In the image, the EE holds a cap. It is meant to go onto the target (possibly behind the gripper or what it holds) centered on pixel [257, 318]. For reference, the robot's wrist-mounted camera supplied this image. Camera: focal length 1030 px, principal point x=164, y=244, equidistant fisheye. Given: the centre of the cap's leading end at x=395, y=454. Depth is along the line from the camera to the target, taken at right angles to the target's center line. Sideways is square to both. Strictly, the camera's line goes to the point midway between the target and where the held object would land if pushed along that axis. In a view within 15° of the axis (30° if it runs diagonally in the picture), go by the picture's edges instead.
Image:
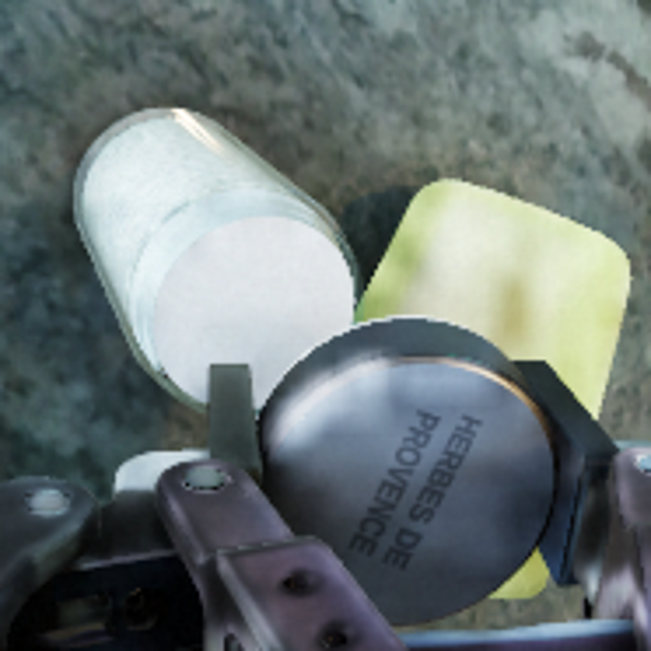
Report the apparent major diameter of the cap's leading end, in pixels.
294 px

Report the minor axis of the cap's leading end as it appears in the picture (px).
255 px

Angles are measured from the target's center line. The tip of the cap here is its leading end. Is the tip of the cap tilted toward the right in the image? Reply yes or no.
yes

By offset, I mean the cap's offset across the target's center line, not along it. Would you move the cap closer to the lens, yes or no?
Yes

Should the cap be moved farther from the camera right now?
No

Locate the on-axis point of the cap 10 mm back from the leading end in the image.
x=406, y=486

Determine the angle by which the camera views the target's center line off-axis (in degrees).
28°

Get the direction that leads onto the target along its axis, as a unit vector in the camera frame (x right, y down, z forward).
[-0.21, -0.30, 0.93]

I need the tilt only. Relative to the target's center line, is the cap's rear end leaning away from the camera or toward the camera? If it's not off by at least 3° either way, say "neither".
Toward

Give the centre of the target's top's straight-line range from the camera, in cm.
17.8 cm

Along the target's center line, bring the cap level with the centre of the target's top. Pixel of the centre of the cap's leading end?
x=319, y=365

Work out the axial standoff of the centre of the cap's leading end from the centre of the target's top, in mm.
33.8 mm

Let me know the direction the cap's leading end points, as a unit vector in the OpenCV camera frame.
[0.05, -0.27, 0.96]
